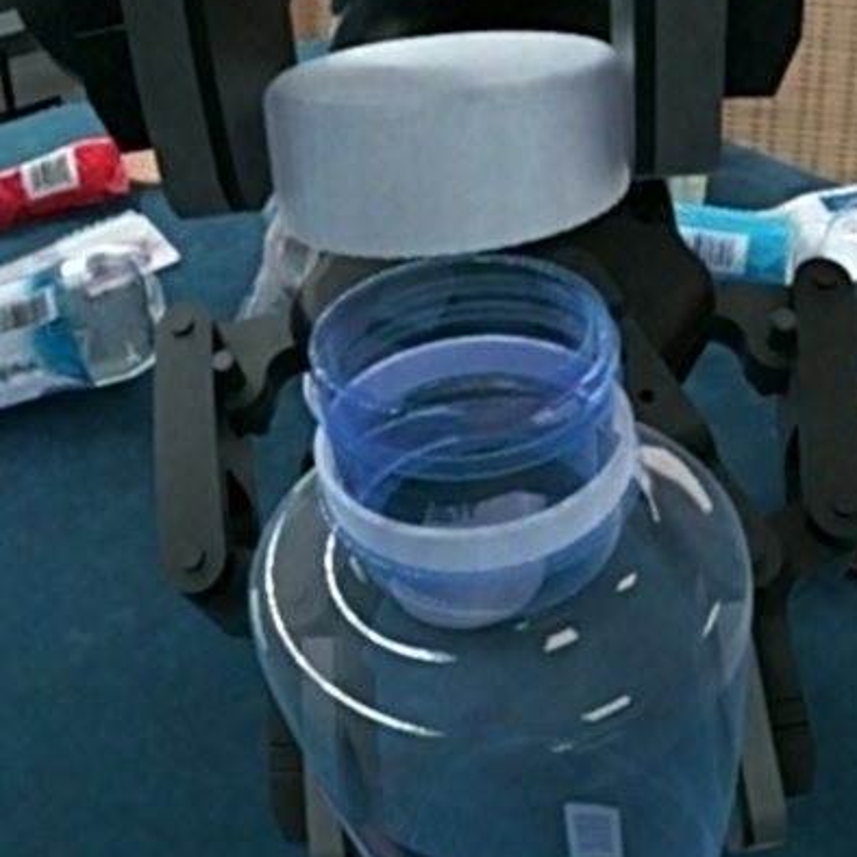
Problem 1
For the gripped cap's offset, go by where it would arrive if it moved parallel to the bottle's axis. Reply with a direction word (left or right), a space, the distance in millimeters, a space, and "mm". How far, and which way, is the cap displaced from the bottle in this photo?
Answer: right 0.9 mm

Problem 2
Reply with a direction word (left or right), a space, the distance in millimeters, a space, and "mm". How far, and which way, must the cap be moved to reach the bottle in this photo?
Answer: left 0.9 mm

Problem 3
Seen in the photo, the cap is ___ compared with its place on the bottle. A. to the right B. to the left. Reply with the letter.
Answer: A

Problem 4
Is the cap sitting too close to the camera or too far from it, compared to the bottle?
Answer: Too far

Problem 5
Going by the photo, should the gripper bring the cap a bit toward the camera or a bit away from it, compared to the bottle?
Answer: A bit toward the camera, 4.9 mm.

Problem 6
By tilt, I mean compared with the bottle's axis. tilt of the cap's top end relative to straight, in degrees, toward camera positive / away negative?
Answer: -5°

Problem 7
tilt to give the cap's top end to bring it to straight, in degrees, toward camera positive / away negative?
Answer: +5°

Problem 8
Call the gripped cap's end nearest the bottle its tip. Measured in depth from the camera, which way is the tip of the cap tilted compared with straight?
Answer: Toward the camera
